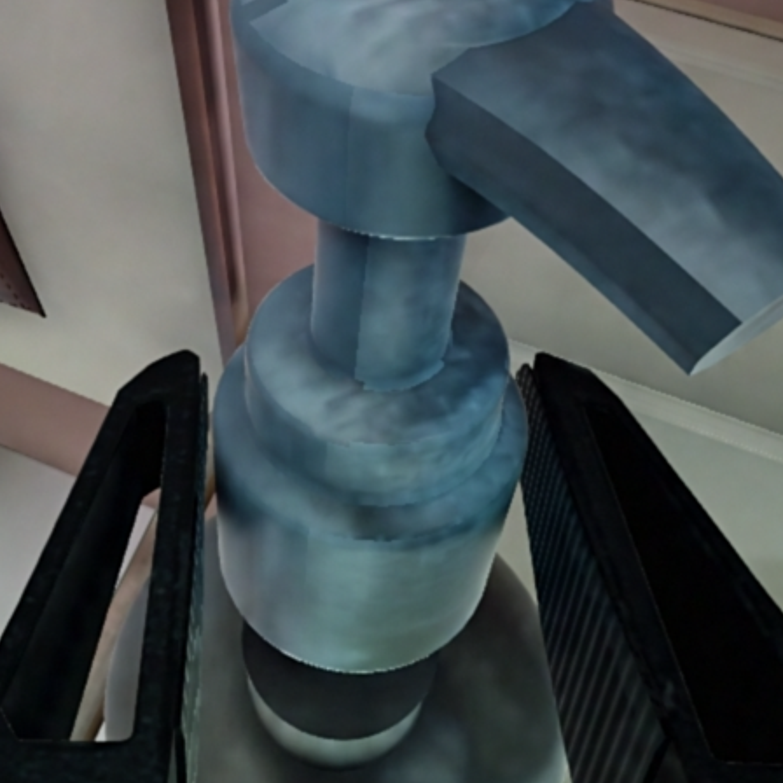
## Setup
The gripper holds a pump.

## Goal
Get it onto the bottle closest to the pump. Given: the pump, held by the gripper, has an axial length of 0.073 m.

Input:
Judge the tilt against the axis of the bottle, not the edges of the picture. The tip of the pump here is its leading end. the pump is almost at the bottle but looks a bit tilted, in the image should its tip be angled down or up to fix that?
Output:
its tip should be angled up.

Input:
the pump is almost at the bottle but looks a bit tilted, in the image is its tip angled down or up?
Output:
its tip is angled down.

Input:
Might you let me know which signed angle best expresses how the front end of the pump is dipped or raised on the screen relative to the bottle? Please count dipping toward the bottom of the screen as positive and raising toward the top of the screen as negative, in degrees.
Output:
+14°

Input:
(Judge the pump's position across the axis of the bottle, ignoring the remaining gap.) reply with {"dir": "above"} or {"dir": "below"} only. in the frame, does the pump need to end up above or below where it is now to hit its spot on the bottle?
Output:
{"dir": "below"}

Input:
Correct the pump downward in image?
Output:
Yes

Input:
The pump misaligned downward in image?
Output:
No

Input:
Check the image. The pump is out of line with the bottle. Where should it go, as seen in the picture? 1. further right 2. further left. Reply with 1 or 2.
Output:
2

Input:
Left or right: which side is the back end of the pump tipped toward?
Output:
Right

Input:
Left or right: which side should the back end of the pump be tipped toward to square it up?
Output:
Left
